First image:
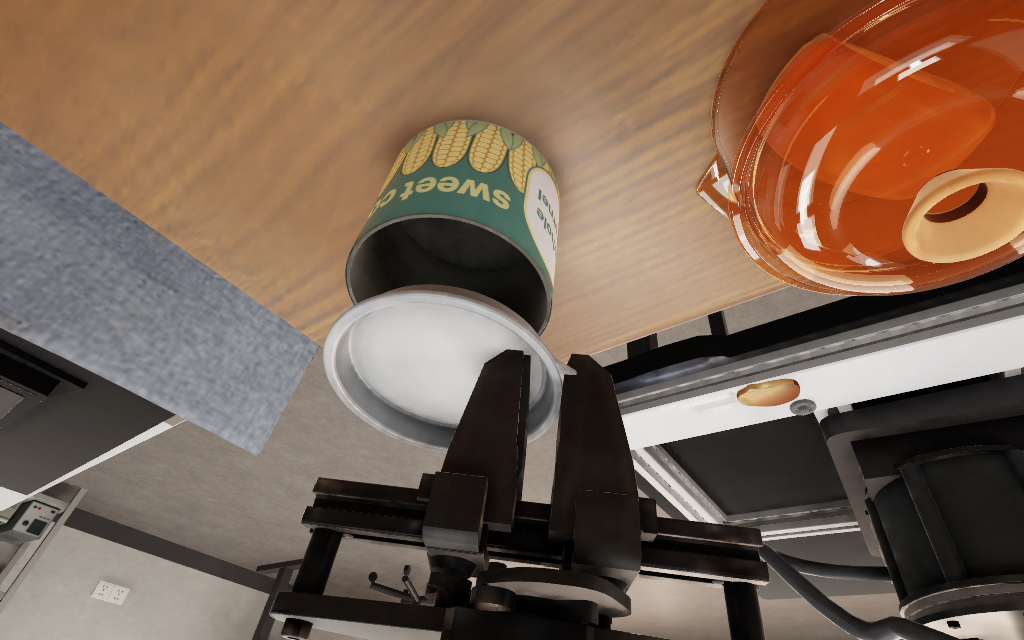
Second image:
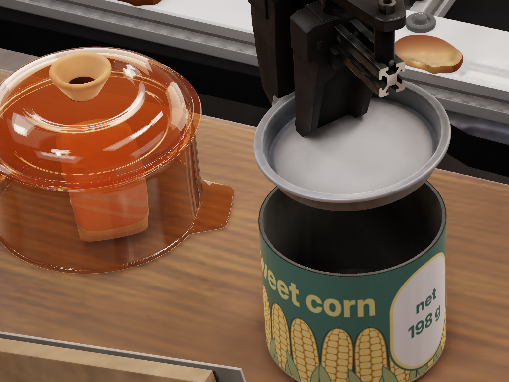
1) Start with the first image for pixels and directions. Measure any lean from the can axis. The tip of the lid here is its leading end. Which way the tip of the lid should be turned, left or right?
It should be turned to the left.
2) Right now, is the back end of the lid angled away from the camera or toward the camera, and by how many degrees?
Toward the camera, 5 degrees
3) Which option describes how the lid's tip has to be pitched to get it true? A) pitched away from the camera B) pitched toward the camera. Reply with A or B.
B
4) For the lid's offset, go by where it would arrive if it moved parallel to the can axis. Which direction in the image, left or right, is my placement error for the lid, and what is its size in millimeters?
Right, 5.0 mm
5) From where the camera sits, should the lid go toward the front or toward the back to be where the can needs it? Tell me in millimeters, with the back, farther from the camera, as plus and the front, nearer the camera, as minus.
-2.4 mm
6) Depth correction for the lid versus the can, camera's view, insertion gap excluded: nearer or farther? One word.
nearer
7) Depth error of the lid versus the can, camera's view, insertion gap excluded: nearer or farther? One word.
farther
